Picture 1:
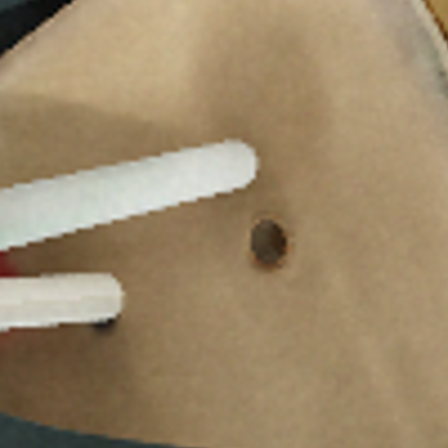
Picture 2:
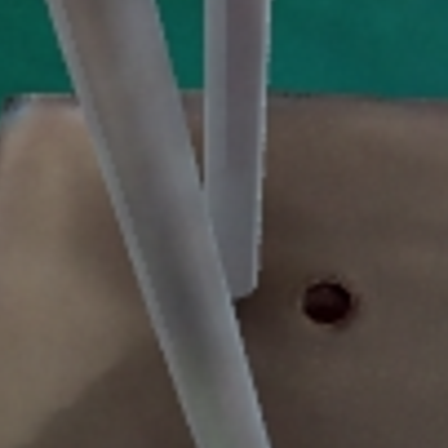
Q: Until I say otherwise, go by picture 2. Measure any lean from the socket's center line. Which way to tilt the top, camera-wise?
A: Toward the camera.
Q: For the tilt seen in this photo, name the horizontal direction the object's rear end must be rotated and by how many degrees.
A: Left, 5.7°
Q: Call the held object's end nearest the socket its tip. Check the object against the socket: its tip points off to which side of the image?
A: Left
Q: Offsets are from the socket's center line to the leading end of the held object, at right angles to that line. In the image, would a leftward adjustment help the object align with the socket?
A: No
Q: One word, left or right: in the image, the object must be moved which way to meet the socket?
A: right
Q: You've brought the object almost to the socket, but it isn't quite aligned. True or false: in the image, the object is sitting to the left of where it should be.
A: True
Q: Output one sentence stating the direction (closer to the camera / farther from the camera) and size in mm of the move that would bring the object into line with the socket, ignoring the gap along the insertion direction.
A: Move it 2.5 mm closer to the camera.
